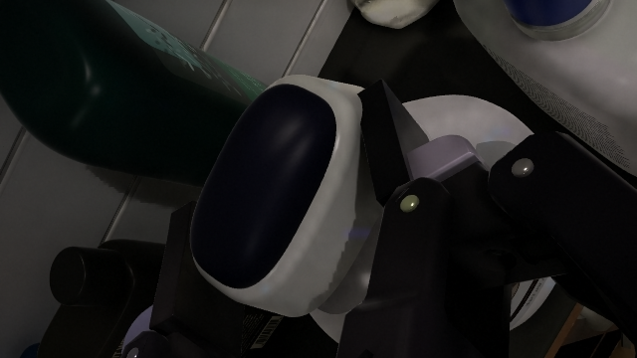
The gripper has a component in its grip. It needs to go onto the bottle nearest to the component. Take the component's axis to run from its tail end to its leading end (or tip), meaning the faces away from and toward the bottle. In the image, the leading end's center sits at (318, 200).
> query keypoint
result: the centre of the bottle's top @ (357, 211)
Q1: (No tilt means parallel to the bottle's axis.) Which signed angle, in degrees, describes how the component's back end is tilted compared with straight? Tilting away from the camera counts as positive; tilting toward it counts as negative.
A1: -2.4°
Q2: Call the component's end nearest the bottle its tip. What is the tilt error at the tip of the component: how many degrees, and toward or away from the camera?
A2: 2.4° away from the camera
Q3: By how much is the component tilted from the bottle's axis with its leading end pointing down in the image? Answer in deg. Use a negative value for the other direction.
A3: -0.8
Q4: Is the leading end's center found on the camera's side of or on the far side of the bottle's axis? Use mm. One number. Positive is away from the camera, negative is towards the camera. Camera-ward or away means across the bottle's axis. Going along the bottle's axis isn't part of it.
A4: -2.0
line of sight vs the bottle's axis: 26.8°
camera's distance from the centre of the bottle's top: 18.7 cm
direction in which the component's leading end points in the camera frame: [0.45, 0.14, 0.88]
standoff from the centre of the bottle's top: 26.4 mm
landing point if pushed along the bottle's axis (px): (363, 213)
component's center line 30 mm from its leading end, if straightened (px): (248, 180)
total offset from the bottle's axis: 2.0 mm
